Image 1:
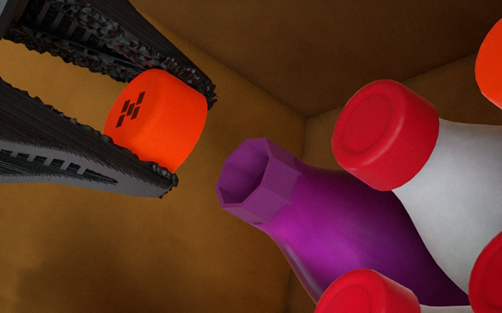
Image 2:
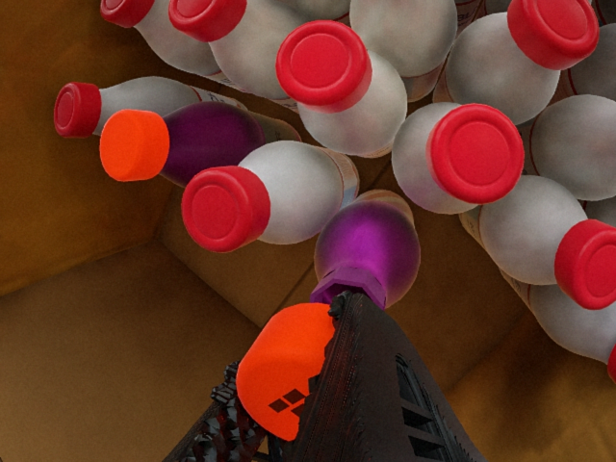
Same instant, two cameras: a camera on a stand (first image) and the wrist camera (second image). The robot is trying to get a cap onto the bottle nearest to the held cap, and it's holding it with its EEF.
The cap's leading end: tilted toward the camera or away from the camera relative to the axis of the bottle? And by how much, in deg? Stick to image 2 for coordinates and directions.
toward, 5°
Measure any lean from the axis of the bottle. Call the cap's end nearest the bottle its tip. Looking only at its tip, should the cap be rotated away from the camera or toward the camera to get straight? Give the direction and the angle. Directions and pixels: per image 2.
Away from the camera, 5°
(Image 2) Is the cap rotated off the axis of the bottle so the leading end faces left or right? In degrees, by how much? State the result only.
left, 2°
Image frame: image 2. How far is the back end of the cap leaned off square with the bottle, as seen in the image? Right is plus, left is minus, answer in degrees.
2°
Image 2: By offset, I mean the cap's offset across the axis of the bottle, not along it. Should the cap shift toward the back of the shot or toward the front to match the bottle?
Toward the back
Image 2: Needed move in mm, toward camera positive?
-3 mm
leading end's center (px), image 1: (173, 136)
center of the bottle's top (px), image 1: (243, 172)
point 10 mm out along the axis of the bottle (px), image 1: (219, 158)
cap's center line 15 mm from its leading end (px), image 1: (133, 111)
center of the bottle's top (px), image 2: (344, 314)
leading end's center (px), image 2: (322, 359)
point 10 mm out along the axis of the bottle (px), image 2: (338, 330)
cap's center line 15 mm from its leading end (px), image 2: (303, 407)
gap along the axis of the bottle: 29 mm
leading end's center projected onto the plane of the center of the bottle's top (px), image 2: (346, 305)
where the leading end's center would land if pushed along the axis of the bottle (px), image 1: (245, 179)
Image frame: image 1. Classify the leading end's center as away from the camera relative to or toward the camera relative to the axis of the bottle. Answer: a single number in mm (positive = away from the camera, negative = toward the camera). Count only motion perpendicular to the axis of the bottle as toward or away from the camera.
-3
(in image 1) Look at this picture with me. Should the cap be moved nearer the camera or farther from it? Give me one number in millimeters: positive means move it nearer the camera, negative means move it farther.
-3 mm
